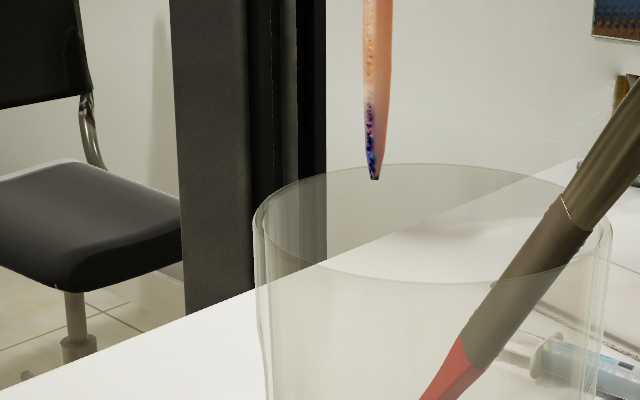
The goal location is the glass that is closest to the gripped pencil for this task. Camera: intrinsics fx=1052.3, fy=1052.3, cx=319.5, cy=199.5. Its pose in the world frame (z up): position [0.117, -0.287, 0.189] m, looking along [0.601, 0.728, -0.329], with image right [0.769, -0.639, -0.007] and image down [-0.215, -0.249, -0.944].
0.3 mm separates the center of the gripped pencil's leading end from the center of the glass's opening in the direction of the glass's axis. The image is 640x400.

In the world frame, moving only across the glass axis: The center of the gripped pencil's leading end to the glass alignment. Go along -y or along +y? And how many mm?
-y, 26.8 mm
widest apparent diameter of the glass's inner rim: 338 px
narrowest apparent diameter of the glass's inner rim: 117 px
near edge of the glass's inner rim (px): (434, 282)
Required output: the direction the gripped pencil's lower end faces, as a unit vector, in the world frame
[0.01, 0.03, -1.00]
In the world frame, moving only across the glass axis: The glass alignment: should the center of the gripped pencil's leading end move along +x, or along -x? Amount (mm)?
-x, 6.9 mm
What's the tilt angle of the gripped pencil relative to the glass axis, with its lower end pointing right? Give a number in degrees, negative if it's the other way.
-1
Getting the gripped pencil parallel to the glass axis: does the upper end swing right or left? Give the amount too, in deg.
left, 1°
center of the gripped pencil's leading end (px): (374, 180)
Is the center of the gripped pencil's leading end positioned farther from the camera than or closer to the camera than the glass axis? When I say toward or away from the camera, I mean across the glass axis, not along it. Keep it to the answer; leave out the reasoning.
farther
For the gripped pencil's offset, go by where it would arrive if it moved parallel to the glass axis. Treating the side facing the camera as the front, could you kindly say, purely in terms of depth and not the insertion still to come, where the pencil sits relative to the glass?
Behind it
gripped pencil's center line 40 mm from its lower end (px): (377, 25)
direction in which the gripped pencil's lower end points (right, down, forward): [0.00, 0.94, 0.35]
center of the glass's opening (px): (430, 214)
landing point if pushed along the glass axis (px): (374, 181)
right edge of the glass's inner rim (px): (600, 218)
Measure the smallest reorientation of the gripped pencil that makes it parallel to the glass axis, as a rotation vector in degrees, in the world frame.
[-1, 0, 0]
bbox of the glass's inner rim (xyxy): [263, 165, 601, 281]
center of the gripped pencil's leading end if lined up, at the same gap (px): (430, 213)
